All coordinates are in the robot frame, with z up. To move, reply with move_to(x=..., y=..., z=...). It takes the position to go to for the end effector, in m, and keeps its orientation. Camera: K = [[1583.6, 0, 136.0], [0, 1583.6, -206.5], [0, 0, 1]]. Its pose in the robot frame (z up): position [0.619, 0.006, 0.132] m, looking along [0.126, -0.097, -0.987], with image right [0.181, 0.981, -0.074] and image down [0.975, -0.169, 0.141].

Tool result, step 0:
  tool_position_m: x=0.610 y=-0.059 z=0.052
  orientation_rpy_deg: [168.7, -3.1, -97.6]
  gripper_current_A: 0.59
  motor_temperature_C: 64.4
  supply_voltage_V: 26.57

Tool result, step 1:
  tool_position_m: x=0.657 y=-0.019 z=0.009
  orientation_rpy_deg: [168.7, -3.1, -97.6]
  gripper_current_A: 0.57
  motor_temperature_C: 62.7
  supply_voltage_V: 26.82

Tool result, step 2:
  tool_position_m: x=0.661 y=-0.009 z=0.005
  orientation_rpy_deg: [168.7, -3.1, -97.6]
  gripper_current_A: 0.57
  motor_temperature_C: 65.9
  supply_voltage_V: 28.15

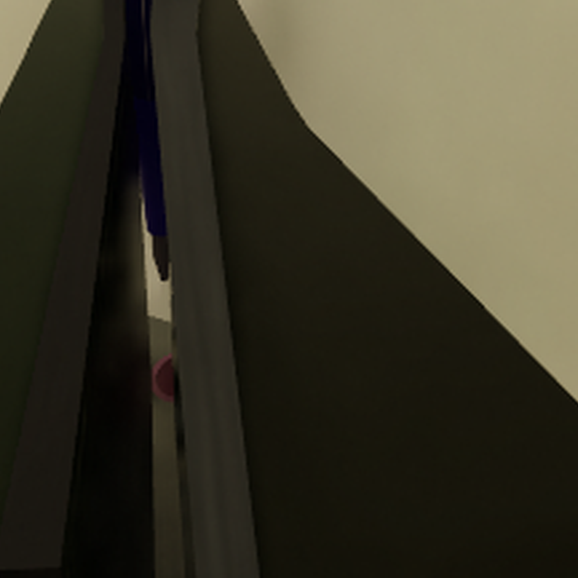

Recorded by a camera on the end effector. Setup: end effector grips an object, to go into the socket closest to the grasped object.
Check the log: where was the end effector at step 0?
x=0.610 y=-0.059 z=0.052

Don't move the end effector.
move_to(x=0.661, y=-0.009, z=0.005)
